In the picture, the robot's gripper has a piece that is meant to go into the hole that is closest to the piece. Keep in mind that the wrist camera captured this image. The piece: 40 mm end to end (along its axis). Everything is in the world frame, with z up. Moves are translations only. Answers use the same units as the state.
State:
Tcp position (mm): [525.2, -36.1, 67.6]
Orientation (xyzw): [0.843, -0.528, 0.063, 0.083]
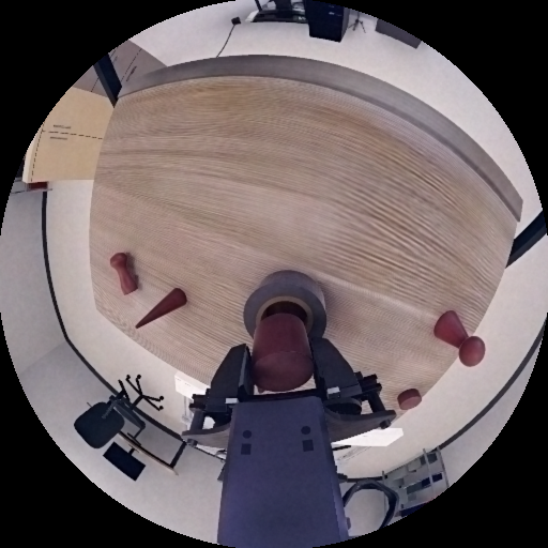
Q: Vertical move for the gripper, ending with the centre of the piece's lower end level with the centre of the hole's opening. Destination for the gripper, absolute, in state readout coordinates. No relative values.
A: [525.2, -36.1, 52.6]
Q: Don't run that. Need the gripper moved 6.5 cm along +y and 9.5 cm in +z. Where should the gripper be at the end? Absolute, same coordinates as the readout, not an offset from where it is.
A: [525.2, 28.9, 162.6]
